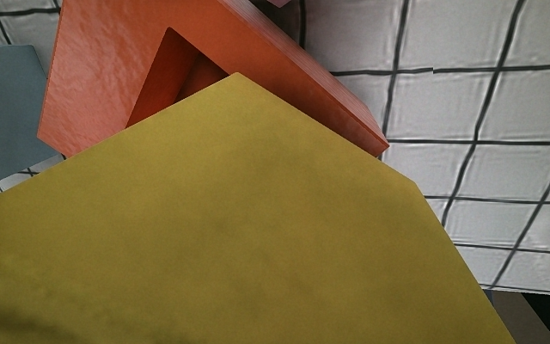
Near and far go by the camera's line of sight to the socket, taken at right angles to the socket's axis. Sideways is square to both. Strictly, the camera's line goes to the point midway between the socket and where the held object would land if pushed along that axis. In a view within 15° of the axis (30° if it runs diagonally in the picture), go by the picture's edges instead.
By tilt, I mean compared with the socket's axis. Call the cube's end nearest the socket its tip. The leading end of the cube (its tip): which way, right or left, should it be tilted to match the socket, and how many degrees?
Right, 2°
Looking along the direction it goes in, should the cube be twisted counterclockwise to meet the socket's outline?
No.
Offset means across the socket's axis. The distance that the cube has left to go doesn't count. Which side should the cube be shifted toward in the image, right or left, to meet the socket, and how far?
Left, 33.1 mm
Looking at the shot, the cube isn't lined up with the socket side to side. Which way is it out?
Right
